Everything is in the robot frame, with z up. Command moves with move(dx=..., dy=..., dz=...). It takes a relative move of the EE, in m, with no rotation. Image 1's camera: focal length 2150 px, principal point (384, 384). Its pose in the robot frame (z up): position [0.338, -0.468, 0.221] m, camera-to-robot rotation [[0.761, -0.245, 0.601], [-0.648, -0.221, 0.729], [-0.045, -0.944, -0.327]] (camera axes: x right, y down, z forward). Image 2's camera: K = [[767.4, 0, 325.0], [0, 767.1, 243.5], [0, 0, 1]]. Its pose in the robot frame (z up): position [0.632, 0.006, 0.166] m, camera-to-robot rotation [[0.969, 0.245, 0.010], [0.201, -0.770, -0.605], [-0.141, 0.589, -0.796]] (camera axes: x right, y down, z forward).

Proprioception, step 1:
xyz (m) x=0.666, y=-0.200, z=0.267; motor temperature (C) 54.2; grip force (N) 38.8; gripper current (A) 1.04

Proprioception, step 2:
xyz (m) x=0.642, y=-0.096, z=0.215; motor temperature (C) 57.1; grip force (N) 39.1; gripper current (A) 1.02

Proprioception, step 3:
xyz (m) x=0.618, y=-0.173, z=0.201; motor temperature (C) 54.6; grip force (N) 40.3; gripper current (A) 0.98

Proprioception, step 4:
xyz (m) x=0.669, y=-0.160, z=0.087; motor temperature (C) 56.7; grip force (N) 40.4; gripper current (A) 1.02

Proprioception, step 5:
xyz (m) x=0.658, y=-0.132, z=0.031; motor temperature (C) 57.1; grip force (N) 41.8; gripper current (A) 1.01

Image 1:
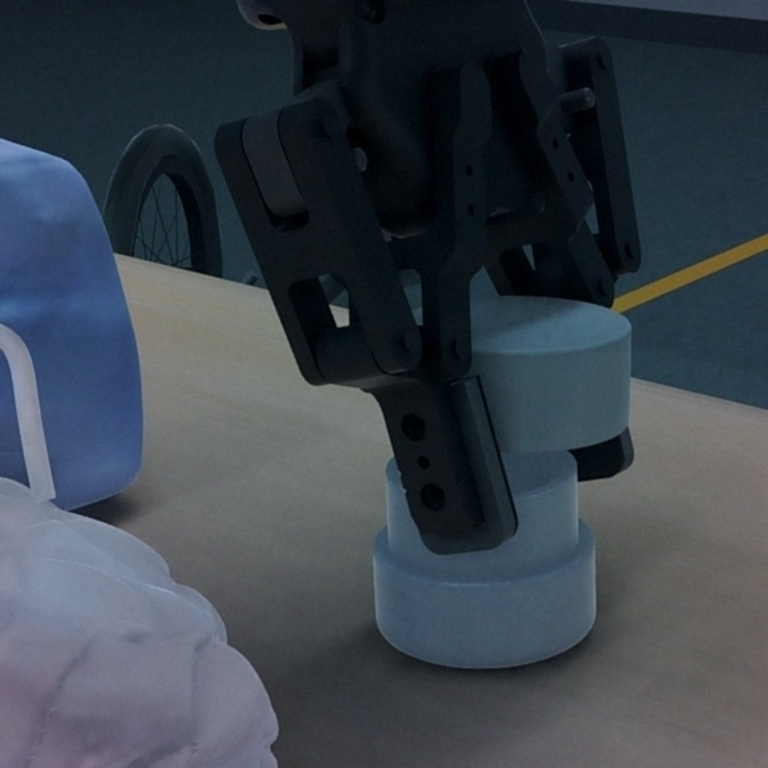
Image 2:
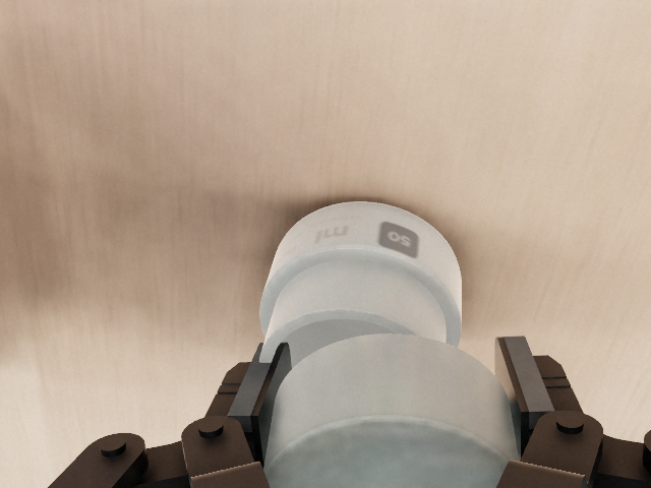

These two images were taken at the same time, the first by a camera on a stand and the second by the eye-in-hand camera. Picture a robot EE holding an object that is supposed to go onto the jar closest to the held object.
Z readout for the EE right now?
0.031
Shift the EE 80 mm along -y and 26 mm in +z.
move(dx=0.000, dy=-0.080, dz=0.026)
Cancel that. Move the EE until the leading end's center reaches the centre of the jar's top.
move(dx=-0.011, dy=0.000, dz=-0.009)
